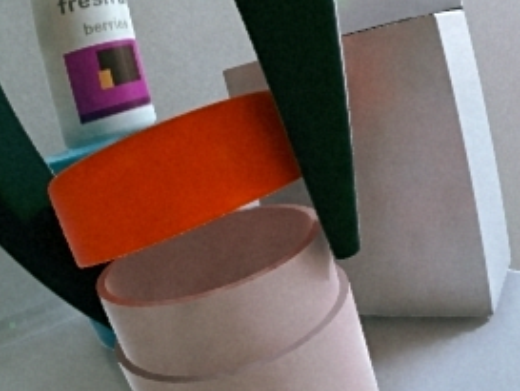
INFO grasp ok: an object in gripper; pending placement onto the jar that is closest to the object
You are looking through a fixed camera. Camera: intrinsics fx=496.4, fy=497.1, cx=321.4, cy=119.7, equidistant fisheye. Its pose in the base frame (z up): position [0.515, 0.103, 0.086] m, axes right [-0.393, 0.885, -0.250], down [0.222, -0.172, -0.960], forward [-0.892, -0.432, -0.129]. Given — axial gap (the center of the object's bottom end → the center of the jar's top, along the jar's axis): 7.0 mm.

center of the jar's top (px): [206, 247]
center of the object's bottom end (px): [198, 216]
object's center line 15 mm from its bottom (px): [170, 150]
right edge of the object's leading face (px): [313, 166]
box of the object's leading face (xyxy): [78, 165, 318, 268]
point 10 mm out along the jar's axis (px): [192, 204]
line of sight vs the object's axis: 87°
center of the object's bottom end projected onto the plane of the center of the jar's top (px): [208, 246]
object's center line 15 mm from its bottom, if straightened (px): [177, 148]
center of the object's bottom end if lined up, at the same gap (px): [196, 217]

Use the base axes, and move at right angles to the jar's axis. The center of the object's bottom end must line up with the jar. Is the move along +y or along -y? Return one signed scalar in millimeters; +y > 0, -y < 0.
0

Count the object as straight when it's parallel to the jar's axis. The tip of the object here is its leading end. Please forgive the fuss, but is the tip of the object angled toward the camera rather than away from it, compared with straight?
Yes

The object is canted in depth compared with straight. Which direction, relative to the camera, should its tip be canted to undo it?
Away from the camera

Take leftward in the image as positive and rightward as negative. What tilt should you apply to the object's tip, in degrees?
5°

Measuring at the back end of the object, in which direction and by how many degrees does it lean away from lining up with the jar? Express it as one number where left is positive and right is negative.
+5°

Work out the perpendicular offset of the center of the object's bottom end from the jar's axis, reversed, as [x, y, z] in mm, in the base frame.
[0.9, 0.3, 0.0]

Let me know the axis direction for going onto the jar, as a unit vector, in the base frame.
[0.00, 0.00, -1.00]
